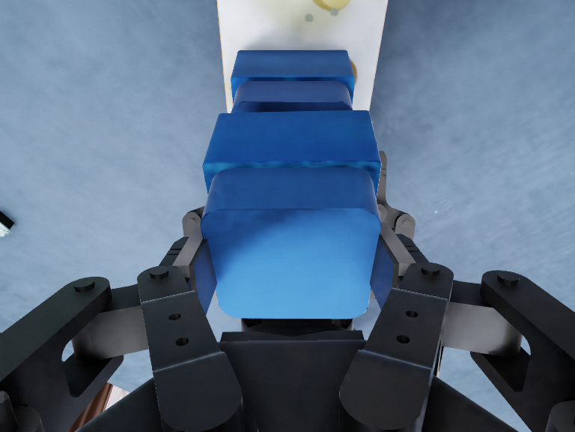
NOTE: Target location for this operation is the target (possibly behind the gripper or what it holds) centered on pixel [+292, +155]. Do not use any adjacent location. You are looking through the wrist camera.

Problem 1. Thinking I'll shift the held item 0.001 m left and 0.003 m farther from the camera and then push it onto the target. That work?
Yes. It's already straight, so go ahead.
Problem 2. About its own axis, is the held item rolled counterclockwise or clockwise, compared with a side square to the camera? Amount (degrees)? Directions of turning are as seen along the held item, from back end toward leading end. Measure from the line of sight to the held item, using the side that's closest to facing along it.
counterclockwise, 3 degrees
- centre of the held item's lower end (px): x=294, y=173
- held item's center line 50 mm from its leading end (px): x=292, y=252
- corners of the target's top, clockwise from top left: x=228, y=101, x=356, y=100, x=345, y=200, x=239, y=200
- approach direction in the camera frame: [0.01, -0.66, 0.75]
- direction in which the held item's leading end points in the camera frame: [0.03, -0.67, 0.74]
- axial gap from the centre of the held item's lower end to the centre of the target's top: 0.021 m
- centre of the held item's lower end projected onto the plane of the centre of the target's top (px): x=294, y=150
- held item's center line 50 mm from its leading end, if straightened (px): x=295, y=251
